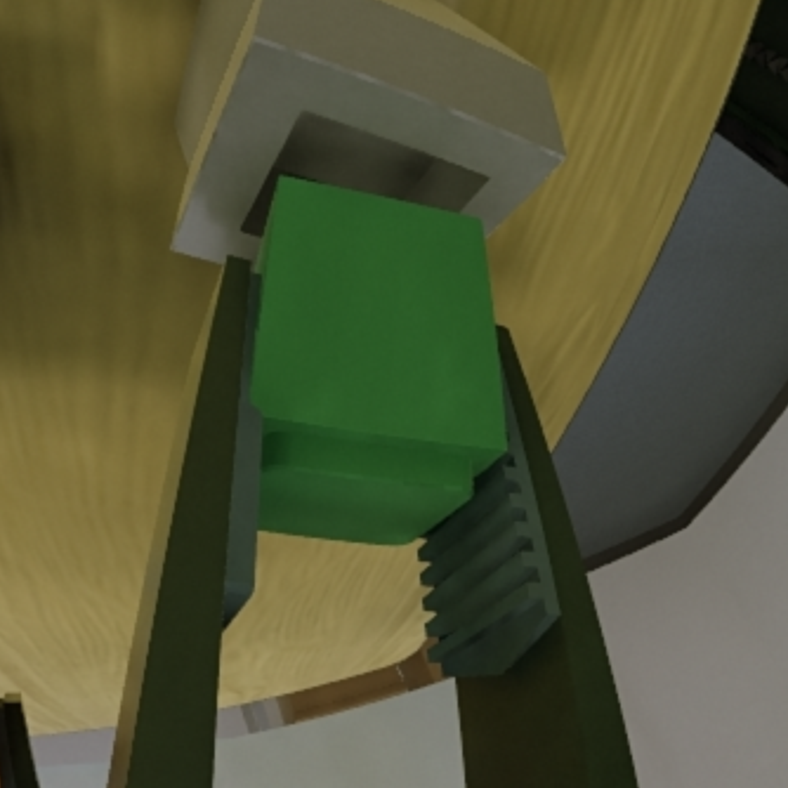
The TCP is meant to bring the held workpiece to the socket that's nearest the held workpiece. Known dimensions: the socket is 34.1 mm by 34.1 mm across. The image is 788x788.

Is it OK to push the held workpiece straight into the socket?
No. Swing the held workpiece's rear end 4° away from the viewer, pivoting on its leading end. Turn it 9° clockwise, as seen from its rear end. Then guide it straight in.

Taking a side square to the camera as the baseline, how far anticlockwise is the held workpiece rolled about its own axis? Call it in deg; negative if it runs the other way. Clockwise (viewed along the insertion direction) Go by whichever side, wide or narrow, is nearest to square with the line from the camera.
-15

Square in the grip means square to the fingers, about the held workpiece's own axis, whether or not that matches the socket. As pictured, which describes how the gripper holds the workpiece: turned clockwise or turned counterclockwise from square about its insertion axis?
It's held turned counterclockwise from square.

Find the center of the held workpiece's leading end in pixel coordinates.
(355, 261)

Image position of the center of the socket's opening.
(357, 205)

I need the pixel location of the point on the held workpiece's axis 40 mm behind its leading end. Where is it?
(347, 491)

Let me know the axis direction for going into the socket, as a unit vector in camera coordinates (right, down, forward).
[0.08, -0.83, 0.56]

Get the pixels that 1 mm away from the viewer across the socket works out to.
3.6

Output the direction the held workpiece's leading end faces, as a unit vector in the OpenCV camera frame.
[0.07, -0.78, 0.62]

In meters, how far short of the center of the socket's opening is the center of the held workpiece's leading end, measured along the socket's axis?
0.0122 m

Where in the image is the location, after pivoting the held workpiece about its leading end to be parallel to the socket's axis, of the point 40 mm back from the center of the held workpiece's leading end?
(343, 498)

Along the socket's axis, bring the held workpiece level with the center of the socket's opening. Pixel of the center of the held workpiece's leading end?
(358, 205)
